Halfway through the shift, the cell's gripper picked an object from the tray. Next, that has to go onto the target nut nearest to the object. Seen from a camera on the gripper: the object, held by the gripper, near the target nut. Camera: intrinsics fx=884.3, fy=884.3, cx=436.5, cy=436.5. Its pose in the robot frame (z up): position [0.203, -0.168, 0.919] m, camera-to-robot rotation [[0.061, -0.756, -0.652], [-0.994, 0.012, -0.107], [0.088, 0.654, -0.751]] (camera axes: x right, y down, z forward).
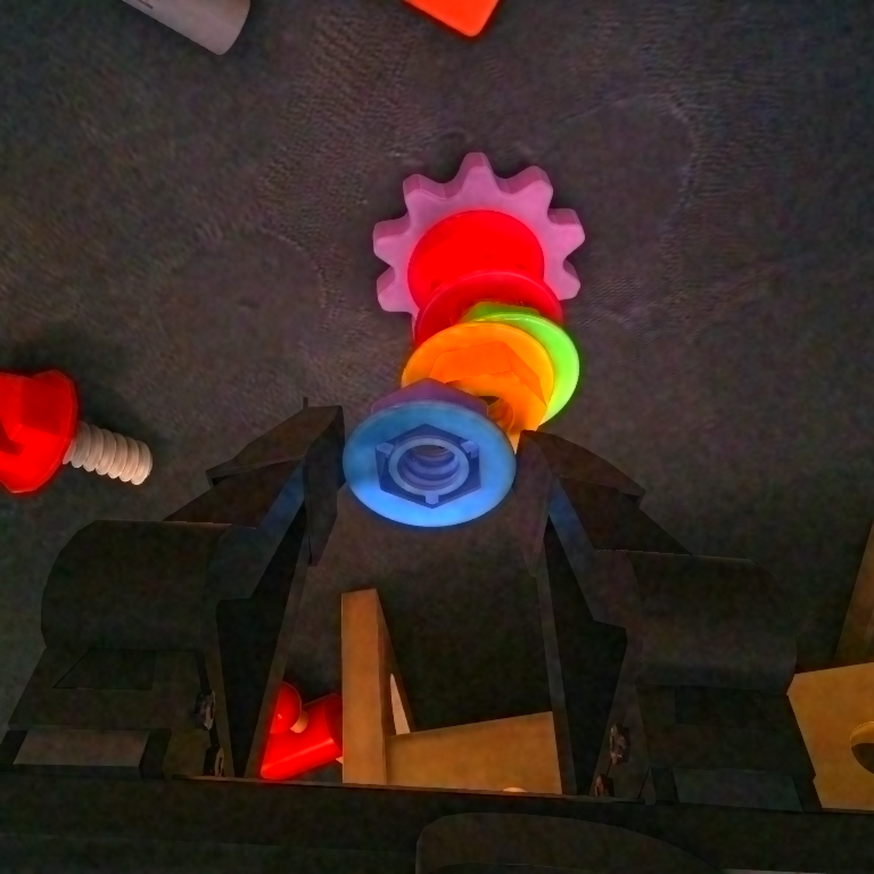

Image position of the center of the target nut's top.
(484, 420)
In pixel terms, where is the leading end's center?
(431, 427)
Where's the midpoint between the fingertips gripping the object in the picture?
(429, 428)
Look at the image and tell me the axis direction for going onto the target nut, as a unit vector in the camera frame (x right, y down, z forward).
[-0.09, -0.65, 0.75]
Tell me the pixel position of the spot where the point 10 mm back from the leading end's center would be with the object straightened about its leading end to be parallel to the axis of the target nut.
(435, 459)
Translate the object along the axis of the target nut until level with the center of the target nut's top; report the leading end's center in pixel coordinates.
(430, 422)
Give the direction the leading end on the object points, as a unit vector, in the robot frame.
[0.03, -0.11, -0.99]
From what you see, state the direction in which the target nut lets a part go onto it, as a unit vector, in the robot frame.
[0.00, 0.00, -1.00]
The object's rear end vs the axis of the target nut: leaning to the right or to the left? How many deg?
left, 7°
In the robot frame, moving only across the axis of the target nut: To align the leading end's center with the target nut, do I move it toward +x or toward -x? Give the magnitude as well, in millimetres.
+x, 0.5 mm
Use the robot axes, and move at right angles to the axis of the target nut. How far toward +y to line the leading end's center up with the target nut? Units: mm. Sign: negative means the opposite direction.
-11.5
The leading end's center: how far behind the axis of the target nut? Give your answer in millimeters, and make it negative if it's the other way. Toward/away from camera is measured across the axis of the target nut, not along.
-1.8
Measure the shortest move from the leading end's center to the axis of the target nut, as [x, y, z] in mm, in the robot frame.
[0.5, -11.5, 0.0]
